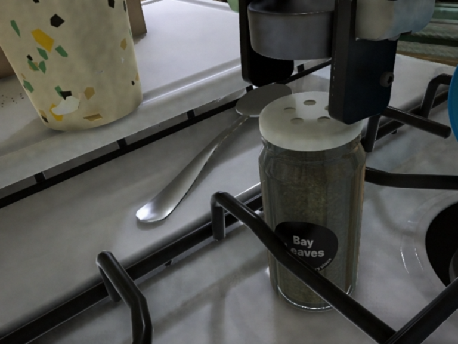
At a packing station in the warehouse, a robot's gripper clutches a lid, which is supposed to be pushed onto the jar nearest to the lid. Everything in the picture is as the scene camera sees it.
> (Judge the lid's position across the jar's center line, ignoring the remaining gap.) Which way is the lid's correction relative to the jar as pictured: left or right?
Left
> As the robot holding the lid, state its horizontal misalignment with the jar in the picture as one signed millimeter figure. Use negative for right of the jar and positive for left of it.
-1.8 mm
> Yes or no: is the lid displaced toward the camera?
No
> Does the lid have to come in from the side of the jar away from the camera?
Yes
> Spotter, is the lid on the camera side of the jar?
No
